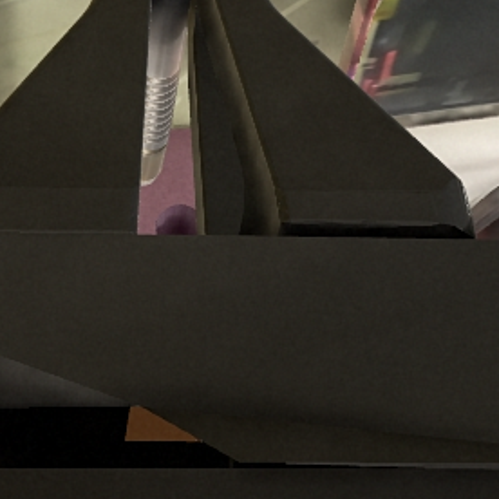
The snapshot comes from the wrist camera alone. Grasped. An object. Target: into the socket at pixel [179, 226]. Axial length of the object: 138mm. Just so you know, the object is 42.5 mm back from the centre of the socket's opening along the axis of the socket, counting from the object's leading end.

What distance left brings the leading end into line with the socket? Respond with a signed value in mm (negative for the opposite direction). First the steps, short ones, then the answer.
Leading end at (142, 173), socket at (179, 226)
Gap along the axis ≈ 42.5 mm
Pushed straight in, it lands at (135, 239)
Its miss has a component of 41.7 px left
Scale that way ≈ 4.05 px/mm
Offset = 41.7 / 4.05 = 10.3 mm
Answer: -10.3

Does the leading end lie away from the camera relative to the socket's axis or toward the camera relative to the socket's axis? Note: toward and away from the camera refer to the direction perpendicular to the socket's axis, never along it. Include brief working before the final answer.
Leading end at (142, 173), socket at (179, 226)
Gap along the axis ≈ 42.5 mm
Pushed straight in, it lands at (135, 239)
Its miss has a component of 19.4 px toward the camera
Scale that way ≈ 3.84 px/mm
Offset = 19.4 / 3.84 = 5.1 mm
Answer: toward

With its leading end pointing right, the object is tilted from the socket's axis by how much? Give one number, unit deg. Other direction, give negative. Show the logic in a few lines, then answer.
Leading end at (142, 173)
50 mm back along its center line: (158, 66)
If it were straight, that would be at (155, 64)
The difference has a component of 3.3 px right
At about 5.73 px/mm, that's 3.3 / 5.73 = 0.6 mm
Its rear end leans asin(0.6 / 50) = 1° that way, so its leading end points left
Answer: -1

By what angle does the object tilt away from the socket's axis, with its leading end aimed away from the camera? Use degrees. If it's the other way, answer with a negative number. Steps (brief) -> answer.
If it were straight, the object would be seen about 22° from end-on
It's seen about 22° from end-on
Its rear end leans 22 - 22 = 0°
Answer: 0
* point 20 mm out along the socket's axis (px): (185, 197)
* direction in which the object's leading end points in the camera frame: [-0.08, 0.44, 0.90]
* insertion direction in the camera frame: [-0.07, 0.44, 0.89]
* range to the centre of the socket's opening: 28.9 cm
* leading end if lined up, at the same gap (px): (193, 159)
